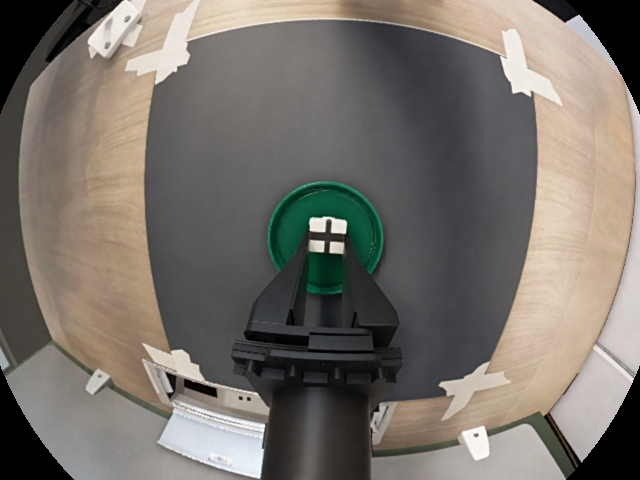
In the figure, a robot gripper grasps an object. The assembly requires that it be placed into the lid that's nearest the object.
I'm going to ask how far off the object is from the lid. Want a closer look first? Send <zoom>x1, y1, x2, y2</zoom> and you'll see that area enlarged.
<zoom>210, 70, 460, 320</zoom>
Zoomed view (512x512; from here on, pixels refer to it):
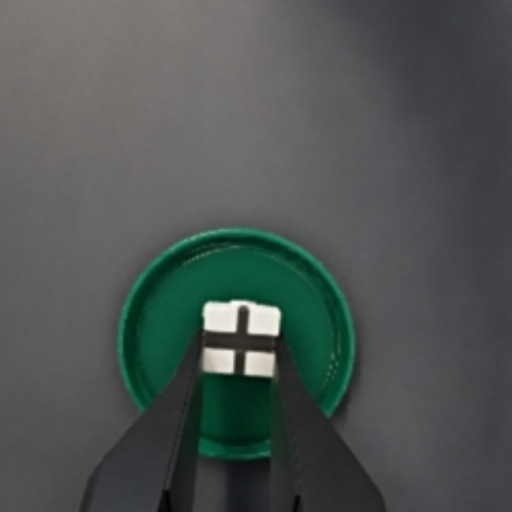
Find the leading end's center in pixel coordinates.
(236,334)
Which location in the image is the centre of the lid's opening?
(235,351)
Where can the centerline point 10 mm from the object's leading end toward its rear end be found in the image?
(236,340)
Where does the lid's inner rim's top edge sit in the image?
(235,234)
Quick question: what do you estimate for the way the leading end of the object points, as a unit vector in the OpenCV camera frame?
[0.04, -0.22, 0.97]
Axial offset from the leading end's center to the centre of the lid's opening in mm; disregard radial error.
Hard to tell from nearly end-on: probably 0 to 16 mm. A look from the side would help.
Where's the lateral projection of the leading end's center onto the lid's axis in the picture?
(234,355)
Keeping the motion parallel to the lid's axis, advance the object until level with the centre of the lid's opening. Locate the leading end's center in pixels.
(237,330)
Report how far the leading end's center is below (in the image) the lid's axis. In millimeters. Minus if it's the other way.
-7.9
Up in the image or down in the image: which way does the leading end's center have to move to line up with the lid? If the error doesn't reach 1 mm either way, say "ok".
down
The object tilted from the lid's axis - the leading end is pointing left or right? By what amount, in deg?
left, 2 deg
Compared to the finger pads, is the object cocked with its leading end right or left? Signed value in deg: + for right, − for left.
0
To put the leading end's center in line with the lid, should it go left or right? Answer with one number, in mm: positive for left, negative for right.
1.0
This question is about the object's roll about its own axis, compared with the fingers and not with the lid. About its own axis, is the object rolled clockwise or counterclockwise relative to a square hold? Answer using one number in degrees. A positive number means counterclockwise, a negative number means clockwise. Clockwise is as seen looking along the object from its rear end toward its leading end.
-2
